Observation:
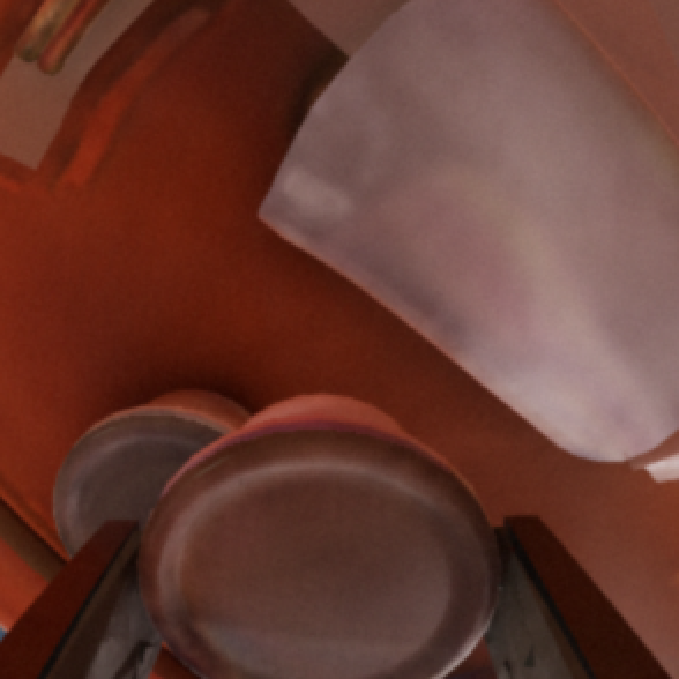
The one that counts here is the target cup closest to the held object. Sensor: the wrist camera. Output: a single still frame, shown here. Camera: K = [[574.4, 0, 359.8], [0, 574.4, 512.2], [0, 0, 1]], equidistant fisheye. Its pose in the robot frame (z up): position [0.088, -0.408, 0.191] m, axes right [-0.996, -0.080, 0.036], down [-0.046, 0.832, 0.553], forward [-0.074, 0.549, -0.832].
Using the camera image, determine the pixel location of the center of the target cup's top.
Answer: (166, 534)
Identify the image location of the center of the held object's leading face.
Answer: (322, 488)
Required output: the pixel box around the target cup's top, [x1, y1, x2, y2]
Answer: [50, 417, 291, 625]
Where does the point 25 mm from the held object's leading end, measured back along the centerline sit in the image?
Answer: (318, 601)
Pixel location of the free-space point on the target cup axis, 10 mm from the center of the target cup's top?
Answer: (150, 573)
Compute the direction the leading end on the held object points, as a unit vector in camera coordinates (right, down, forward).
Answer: [-0.04, -0.54, 0.84]
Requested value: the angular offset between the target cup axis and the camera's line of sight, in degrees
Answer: 39°
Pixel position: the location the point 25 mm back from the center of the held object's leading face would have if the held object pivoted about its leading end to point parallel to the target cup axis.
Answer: (318, 604)
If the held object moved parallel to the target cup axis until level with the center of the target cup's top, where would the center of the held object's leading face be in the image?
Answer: (322, 483)
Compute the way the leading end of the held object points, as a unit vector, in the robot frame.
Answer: [0.00, 0.02, -1.00]
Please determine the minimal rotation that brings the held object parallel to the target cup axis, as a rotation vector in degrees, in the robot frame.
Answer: [-1, 0, 0]
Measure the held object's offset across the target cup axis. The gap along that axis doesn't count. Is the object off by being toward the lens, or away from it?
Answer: Toward the lens, 16 mm.
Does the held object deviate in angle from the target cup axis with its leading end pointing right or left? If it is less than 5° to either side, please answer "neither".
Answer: neither
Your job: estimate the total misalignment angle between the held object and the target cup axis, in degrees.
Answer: 1°
